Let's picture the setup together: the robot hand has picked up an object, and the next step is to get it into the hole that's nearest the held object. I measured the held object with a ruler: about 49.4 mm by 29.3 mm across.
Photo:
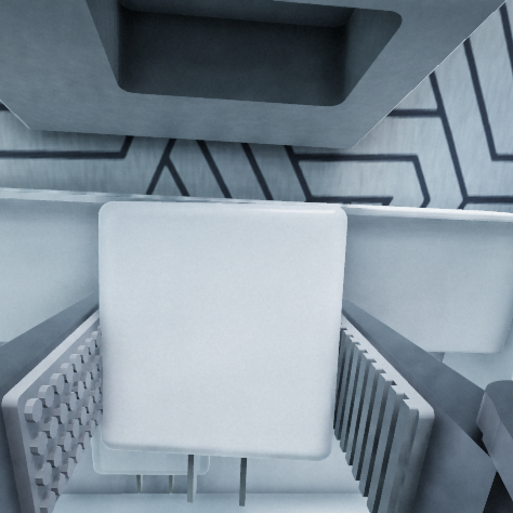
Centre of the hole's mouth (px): (239, 59)
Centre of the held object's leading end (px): (225, 214)
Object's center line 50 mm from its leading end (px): (219, 427)
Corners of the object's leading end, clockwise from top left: (97, 197), (348, 201), (323, 226), (138, 222)
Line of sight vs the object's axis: 79 deg
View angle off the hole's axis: 62 deg
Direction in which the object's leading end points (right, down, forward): [0.03, -0.99, -0.13]
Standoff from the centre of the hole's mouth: 30.0 mm
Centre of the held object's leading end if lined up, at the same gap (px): (234, 210)
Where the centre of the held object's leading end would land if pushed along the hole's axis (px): (229, 71)
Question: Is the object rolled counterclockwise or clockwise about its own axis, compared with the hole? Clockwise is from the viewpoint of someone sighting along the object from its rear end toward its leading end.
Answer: Counterclockwise
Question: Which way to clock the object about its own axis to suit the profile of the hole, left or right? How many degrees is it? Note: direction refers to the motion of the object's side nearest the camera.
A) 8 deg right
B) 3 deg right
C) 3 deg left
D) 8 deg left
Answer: A
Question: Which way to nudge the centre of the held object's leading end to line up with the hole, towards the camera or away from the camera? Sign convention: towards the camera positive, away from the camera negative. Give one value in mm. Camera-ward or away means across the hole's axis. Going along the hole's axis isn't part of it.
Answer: 4.4
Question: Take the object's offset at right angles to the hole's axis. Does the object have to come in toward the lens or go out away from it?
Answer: in
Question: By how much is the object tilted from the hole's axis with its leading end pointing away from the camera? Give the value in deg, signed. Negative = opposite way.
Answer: -1
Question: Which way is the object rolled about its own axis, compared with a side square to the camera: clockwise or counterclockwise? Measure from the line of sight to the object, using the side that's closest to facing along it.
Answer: Counterclockwise
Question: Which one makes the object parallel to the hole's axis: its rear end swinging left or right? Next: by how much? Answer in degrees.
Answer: 0 deg
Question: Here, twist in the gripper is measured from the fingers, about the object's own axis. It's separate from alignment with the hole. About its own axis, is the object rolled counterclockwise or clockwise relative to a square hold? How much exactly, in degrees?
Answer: Counterclockwise, 5 deg
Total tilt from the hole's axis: 1 deg
